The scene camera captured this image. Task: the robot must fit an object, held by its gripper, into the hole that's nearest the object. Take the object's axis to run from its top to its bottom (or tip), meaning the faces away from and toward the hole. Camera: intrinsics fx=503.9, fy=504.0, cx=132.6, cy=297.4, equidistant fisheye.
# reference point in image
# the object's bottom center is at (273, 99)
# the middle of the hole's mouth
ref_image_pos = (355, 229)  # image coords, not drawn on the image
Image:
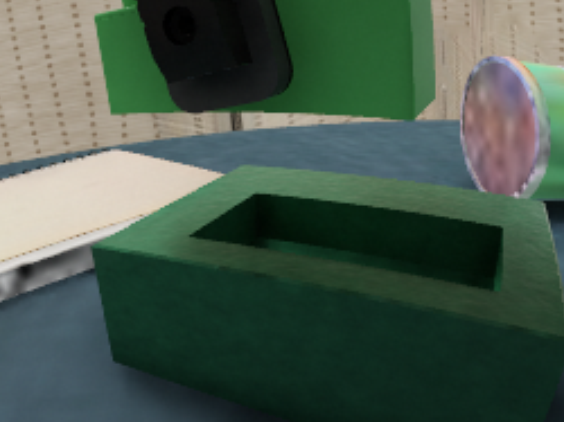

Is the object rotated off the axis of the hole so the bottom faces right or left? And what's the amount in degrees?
Right, 0.1 degrees

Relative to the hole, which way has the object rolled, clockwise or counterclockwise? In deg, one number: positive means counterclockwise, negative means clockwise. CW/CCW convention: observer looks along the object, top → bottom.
-0.7

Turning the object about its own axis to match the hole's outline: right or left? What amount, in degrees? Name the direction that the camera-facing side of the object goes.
Right, 0.7 degrees

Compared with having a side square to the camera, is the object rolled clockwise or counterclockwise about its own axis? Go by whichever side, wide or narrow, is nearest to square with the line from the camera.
Clockwise

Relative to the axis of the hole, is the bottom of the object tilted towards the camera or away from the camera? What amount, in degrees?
Away, 1.2 degrees

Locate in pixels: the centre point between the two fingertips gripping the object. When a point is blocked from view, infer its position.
(271, 59)

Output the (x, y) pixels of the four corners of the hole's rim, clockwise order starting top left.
(187, 236), (255, 192), (503, 227), (501, 292)

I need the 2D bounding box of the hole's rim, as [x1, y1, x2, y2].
[187, 192, 503, 292]

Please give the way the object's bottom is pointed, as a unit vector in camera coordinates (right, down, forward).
[0.15, 0.87, 0.47]

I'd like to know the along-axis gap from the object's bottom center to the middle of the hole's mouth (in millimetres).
28.7 mm

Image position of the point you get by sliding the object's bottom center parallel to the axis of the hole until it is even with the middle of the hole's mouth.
(280, 227)
